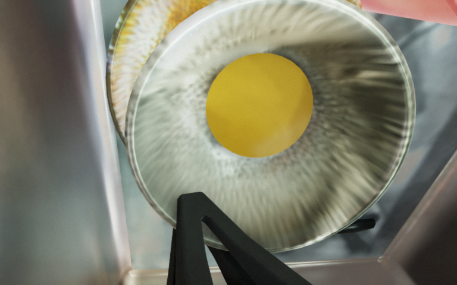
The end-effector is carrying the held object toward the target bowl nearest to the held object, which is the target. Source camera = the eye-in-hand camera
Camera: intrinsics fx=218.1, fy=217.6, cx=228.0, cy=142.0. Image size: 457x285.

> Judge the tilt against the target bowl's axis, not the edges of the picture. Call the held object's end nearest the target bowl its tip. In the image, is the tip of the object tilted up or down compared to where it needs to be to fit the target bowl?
down
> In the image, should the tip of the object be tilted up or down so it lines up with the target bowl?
up
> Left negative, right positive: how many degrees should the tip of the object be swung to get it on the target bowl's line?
-6°
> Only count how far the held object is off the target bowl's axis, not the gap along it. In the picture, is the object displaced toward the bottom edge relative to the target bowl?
Yes
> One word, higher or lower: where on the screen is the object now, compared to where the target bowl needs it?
lower
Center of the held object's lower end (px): (253, 118)
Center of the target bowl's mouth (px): (247, 106)
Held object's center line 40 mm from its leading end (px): (265, 146)
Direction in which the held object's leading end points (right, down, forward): [-0.03, -0.42, 0.91]
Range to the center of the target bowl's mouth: 14.8 cm
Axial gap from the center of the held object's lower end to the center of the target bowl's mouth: 15.0 mm
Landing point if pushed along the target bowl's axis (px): (248, 109)
